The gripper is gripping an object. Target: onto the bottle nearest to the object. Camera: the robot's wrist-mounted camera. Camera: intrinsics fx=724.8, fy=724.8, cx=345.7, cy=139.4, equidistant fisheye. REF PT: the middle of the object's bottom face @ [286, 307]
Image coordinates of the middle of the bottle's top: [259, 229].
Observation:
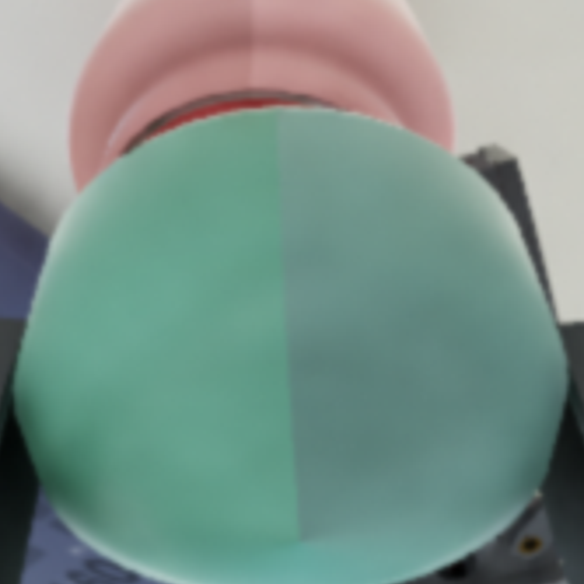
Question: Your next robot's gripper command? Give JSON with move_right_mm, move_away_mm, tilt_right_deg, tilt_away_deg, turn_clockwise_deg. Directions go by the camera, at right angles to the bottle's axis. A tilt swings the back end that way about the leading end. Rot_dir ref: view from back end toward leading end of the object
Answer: {"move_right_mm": -4.2, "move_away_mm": -3.9, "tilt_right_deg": 0, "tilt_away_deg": 0, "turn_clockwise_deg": 0}
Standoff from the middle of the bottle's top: 15.2 mm
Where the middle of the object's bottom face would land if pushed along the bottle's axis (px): [284, 247]
